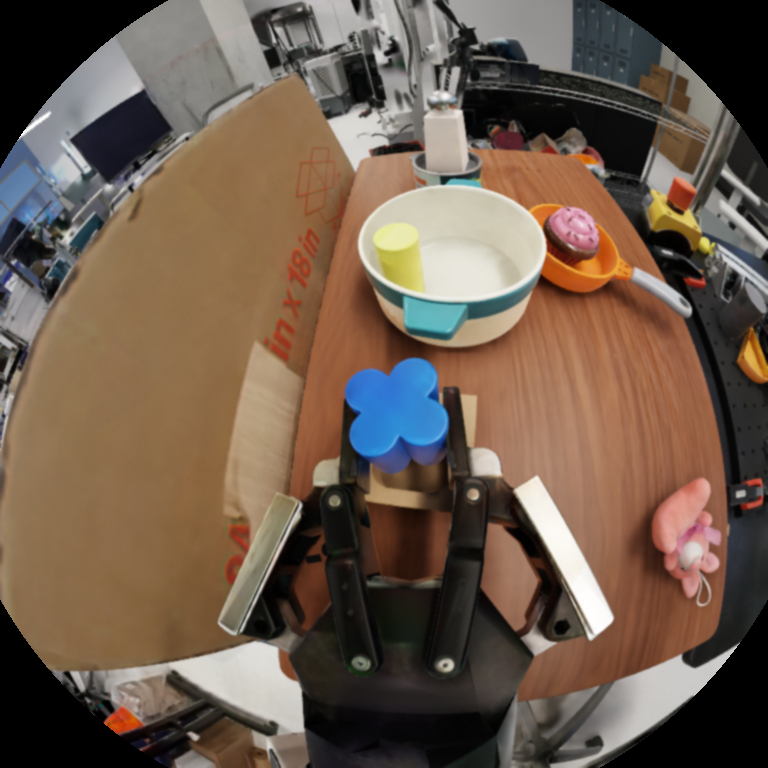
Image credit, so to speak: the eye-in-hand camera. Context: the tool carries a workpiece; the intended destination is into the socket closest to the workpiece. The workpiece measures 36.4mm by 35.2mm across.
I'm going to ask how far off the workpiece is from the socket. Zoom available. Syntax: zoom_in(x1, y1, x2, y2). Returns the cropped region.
zoom_in(300, 350, 490, 540)
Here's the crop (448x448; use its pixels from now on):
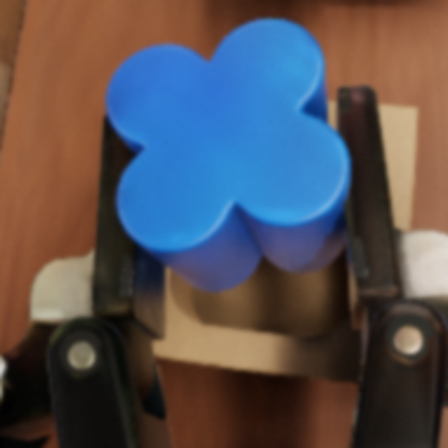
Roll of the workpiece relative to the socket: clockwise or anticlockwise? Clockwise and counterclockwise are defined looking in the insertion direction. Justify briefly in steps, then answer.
Across its lower end, its midline runs from [167, 218] to [338, 179]
Matched to the socket, that would run from [167, 190] to [340, 207]
So it's rolled about 19° anticlockwise
Answer: anticlockwise
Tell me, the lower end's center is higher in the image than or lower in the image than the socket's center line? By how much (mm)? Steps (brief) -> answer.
Lower end at [252, 199], socket at [267, 242]
Gap along the axis ≈ 4.2 mm
Pushed straight in, it lands at [254, 204]
Its miss has a component of 38.2 px toward the top of the picture
Scale that way ≈ 4.65 px/mm
Offset = 38.2 / 4.65 = 8.2 mm
Answer: higher, 8.2 mm
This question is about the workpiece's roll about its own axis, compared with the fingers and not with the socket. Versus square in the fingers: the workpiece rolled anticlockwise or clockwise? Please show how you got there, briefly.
Across its lower end, its midline runs from [167, 218] to [338, 179]
Square in the fingers, that would run from [166, 206] to [340, 191]
So it's rolled about 8° anticlockwise
Answer: anticlockwise
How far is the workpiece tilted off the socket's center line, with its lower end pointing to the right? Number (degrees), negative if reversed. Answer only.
0
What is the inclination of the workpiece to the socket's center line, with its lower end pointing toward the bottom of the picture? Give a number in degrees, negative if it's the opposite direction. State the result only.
1
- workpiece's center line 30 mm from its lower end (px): [231, 150]
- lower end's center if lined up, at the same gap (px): [265, 238]
